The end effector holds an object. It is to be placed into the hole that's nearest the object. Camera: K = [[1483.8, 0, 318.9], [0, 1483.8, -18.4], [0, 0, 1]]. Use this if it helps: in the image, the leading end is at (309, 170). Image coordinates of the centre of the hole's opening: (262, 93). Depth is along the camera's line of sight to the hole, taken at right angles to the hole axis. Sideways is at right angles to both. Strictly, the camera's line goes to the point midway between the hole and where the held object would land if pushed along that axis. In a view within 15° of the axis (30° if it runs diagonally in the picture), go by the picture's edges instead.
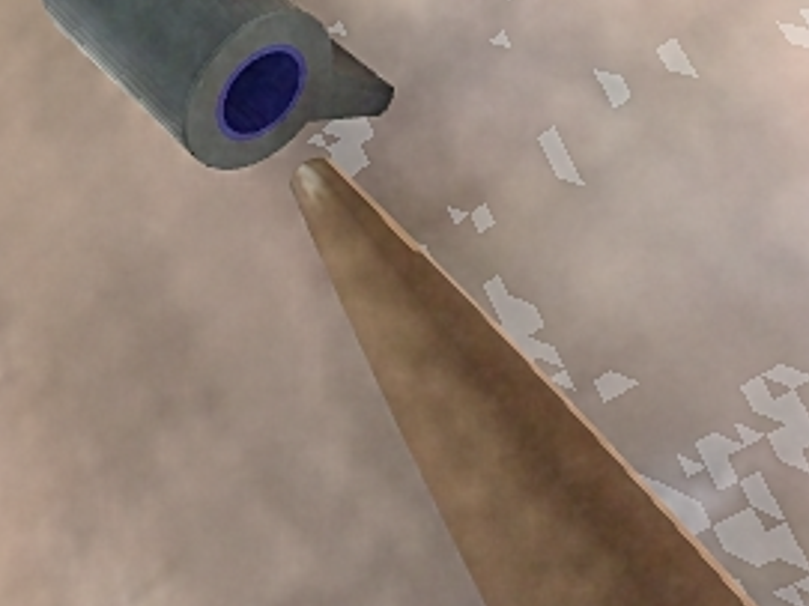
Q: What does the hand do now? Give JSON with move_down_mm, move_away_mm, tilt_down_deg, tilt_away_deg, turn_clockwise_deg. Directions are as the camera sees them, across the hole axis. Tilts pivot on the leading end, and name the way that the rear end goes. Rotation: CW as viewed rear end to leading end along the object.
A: {"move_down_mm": -3.5, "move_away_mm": -2.2, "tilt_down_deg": -11, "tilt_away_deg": 5, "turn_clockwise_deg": 0}
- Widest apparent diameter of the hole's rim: 96 px
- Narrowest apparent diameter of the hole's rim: 59 px
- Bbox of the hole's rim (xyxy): [223, 51, 299, 133]
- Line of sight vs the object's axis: 51°
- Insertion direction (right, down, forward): [-0.62, -0.47, 0.63]
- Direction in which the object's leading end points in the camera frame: [-0.45, -0.55, 0.70]
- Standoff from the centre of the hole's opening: 12 mm
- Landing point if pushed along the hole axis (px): (252, 120)
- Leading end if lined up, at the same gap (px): (319, 142)
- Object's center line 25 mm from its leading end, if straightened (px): (442, 289)
